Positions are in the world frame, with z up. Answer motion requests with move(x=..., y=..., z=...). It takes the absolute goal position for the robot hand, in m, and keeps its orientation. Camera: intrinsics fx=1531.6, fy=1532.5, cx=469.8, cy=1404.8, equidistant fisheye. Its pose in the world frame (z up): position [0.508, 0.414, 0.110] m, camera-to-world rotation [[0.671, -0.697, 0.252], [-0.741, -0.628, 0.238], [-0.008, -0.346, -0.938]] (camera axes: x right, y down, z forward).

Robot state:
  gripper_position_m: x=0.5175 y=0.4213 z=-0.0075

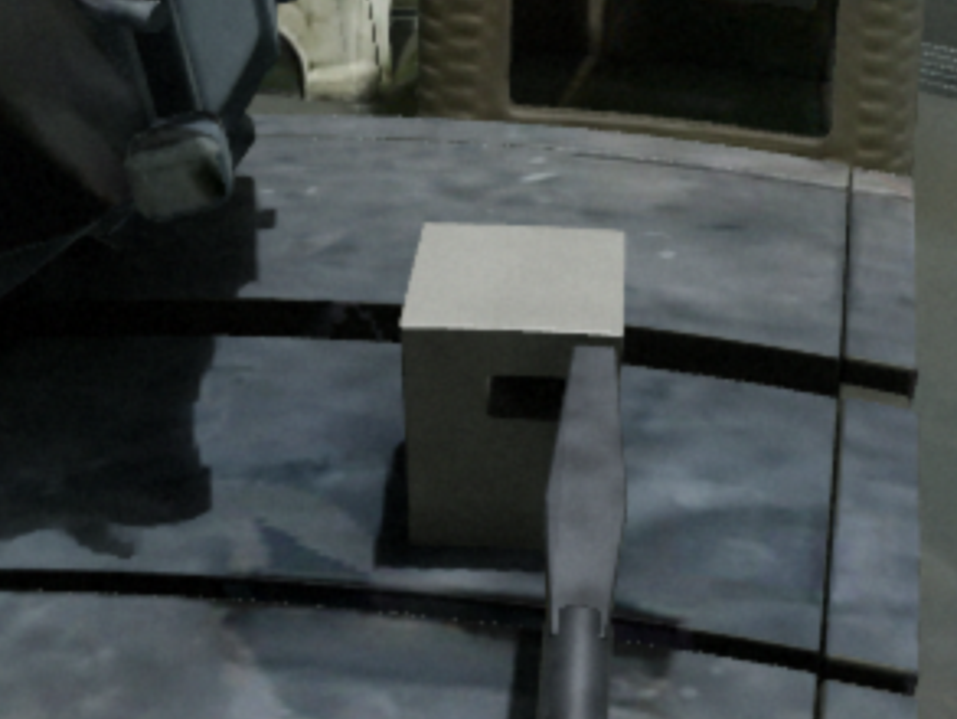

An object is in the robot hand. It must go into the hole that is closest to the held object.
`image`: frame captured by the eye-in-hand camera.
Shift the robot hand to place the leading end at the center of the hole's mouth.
move(x=0.5221, y=0.4346, z=-0.0230)
